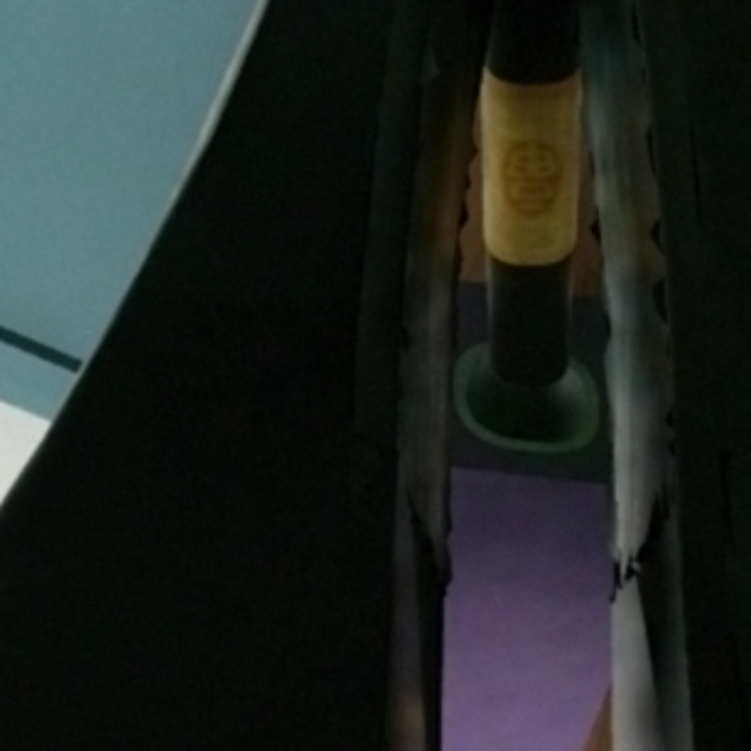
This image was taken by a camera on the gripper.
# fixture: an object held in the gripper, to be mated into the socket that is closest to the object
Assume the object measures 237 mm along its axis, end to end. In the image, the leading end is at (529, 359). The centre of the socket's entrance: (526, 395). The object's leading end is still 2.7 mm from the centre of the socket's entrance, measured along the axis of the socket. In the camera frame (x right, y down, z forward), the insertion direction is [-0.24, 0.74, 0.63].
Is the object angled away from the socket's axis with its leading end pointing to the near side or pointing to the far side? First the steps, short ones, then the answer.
If it were straight, the object would be seen about 47° from end-on
It's seen about 35° from end-on
Its back end leans 47 - 35 = 12° to the near side, so its leading end points to the far side
Final answer: far side

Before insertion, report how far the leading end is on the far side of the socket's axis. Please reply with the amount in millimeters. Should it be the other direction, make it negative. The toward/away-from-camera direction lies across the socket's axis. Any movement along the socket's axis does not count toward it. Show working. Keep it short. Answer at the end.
Leading end at (529, 359), socket at (526, 395)
Gap along the axis ≈ 2.7 mm
Pushed straight in, it lands at (522, 382)
Its miss has a component of 11.9 px to the far side
Scale that way ≈ 8.18 px/mm
Offset = 11.9 / 8.18 = 1.5 mm
Final answer: 1.5

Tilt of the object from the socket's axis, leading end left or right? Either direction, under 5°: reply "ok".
right
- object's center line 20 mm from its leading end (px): (530, 207)
